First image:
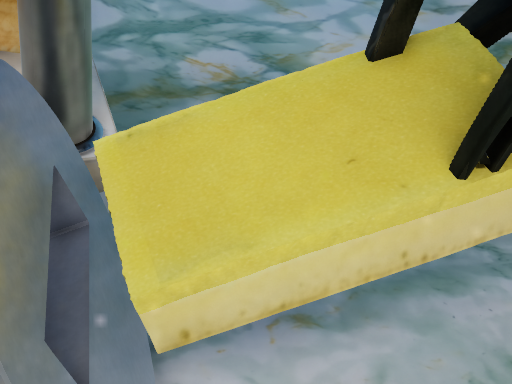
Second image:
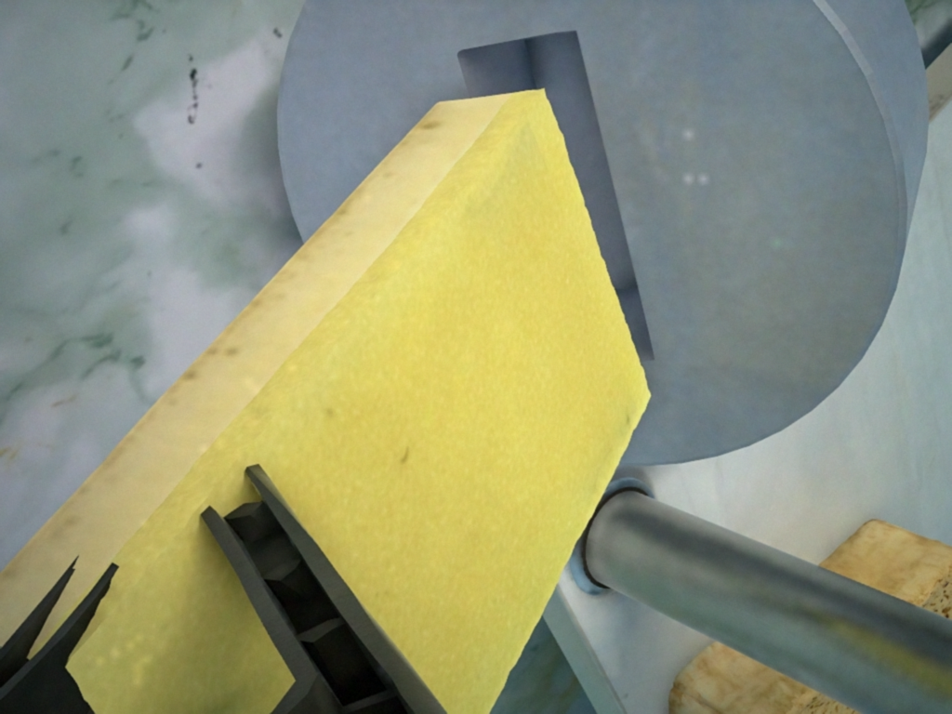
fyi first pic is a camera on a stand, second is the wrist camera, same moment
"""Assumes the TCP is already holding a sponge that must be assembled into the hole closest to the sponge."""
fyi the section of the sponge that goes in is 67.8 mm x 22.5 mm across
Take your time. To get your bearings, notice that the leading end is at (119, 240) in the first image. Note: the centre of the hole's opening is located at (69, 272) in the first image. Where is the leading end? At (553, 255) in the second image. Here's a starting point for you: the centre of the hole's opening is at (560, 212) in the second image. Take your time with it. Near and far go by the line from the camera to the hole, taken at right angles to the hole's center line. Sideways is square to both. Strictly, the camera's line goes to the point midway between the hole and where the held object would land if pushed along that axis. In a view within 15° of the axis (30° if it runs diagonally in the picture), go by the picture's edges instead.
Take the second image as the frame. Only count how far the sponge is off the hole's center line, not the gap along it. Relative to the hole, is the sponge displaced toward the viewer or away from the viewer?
Toward the viewer
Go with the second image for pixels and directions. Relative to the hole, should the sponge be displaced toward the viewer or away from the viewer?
Away from the viewer
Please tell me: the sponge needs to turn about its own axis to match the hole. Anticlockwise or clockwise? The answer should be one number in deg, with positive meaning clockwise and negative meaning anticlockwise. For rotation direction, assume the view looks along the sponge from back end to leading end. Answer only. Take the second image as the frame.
1
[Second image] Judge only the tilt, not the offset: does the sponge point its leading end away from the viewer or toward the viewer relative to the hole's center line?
toward
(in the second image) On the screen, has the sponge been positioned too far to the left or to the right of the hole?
It has been positioned too far to the right.
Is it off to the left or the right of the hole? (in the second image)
right
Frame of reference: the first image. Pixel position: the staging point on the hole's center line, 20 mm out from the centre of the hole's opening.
(138, 248)
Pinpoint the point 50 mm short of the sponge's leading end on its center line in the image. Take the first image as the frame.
(296, 181)
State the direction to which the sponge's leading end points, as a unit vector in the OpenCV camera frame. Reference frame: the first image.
[-0.94, 0.32, -0.09]
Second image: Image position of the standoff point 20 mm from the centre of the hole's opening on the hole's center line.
(523, 264)
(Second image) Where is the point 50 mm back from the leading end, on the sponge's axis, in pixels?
(419, 449)
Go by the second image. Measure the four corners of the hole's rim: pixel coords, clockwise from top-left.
(455, 49), (577, 29), (655, 360), (546, 361)
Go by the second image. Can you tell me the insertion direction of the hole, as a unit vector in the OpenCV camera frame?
[0.39, -0.56, 0.73]
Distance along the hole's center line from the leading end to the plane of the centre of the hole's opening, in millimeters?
16.4 mm
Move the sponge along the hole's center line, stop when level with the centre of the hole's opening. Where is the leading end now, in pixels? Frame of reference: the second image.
(582, 213)
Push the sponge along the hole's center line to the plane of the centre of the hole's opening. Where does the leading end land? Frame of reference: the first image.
(62, 260)
